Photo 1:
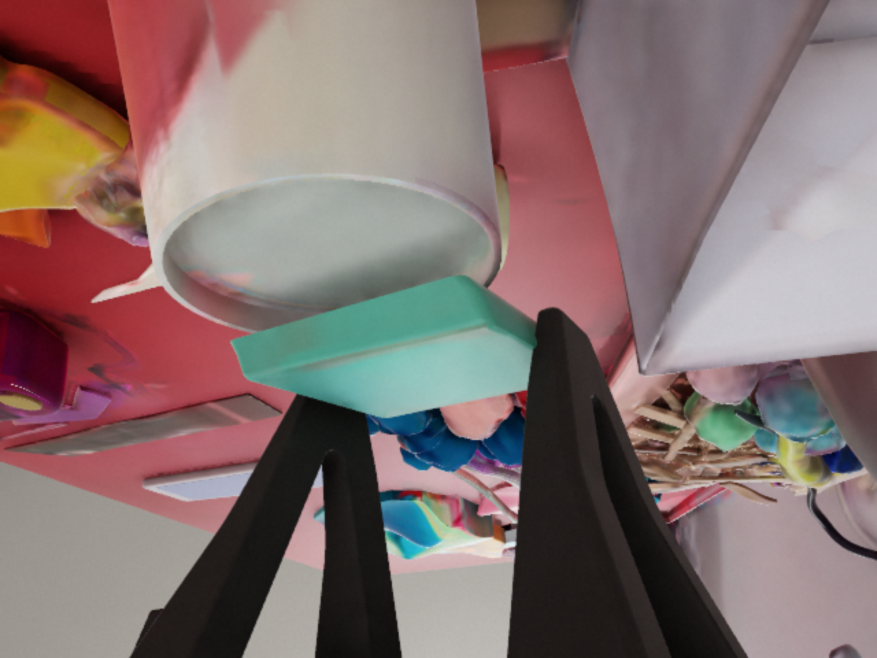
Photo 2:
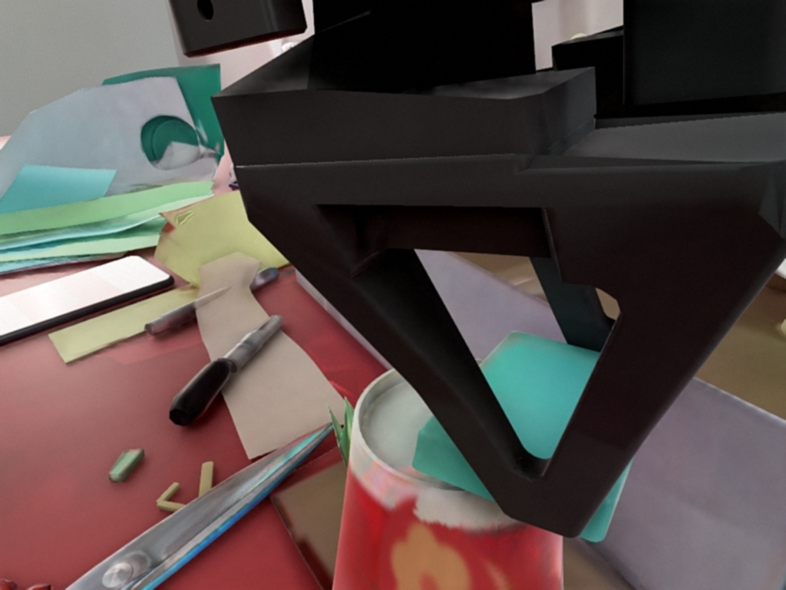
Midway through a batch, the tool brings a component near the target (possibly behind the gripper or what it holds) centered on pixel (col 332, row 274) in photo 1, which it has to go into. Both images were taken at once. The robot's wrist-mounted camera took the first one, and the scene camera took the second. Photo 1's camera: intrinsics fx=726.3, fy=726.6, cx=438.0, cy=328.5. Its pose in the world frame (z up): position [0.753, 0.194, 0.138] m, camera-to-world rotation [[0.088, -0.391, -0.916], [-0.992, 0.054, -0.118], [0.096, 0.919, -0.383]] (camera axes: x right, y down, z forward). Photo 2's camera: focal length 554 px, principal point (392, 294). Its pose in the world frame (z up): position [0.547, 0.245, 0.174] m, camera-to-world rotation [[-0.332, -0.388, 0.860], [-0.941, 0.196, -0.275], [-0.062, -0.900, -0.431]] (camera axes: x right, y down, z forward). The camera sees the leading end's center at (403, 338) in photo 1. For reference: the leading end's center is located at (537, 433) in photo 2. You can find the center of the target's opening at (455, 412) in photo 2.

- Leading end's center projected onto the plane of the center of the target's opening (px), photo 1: (402, 319)
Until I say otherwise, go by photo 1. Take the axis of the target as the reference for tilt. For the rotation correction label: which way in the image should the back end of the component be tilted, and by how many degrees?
Right, 1.9°
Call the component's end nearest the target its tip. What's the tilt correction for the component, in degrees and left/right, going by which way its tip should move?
1.9° left
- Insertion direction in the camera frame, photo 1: [-0.10, -0.92, 0.38]
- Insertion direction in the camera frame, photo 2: [0.06, 0.90, 0.43]
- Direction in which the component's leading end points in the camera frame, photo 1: [-0.06, -0.93, 0.37]
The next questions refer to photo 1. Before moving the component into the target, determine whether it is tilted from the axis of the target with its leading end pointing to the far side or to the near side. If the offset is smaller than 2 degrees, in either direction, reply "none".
none
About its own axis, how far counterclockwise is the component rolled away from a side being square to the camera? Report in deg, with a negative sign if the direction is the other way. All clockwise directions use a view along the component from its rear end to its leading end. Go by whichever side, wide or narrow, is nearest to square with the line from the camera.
33.7
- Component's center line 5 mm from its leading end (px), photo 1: (404, 364)
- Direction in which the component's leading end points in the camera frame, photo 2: [0.09, 0.89, 0.46]
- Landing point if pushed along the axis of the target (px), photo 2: (537, 446)
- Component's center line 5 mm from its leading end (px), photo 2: (538, 416)
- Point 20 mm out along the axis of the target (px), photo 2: (454, 344)
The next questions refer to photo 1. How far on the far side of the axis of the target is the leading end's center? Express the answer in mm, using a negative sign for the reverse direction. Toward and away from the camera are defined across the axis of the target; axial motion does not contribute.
19.2
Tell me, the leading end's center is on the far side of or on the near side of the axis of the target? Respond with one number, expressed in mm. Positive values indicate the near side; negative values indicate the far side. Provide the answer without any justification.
-19.2
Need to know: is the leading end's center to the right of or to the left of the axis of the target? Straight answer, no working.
Right
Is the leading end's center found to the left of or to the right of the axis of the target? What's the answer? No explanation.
Right
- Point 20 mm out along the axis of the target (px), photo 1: (337, 397)
